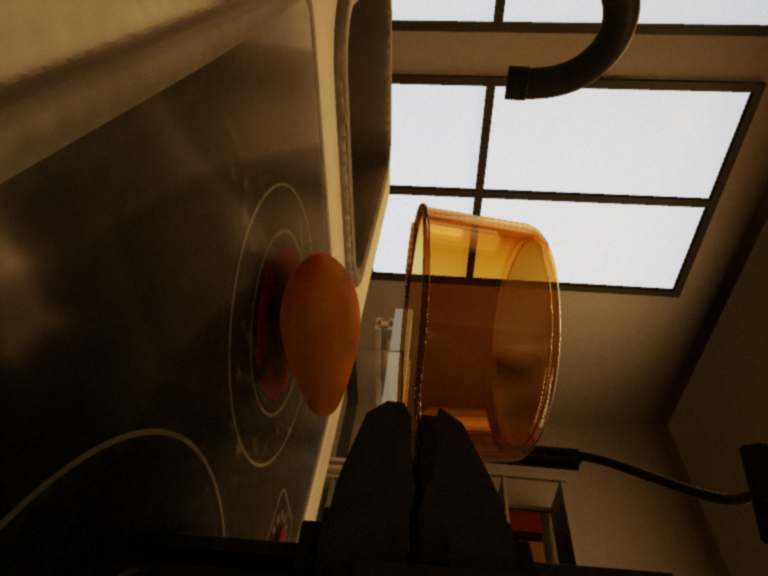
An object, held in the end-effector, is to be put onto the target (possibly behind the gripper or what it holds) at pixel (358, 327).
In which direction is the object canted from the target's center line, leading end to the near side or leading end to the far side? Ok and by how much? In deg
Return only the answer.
6° to the near side
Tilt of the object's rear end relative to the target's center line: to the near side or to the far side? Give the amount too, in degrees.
6° to the far side
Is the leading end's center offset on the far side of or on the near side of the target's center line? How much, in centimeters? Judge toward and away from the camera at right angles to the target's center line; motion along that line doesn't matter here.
Hard to tell from this view: probably between 0.3 cm to the far side and 1.4 cm to the far side. I'd look again from closer, or from another side.
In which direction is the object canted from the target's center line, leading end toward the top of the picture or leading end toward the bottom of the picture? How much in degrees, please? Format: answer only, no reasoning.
1° up
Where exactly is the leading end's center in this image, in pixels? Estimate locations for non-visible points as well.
[408, 331]
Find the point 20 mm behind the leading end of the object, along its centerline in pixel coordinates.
[467, 336]
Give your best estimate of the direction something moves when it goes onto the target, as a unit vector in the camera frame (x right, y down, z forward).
[-0.99, -0.06, 0.09]
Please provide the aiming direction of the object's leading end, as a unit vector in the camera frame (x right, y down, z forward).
[-1.00, -0.09, -0.01]
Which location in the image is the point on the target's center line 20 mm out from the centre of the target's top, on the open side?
[420, 331]
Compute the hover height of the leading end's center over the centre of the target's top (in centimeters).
1.6
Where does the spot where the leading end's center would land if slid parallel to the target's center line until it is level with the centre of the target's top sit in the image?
[361, 328]
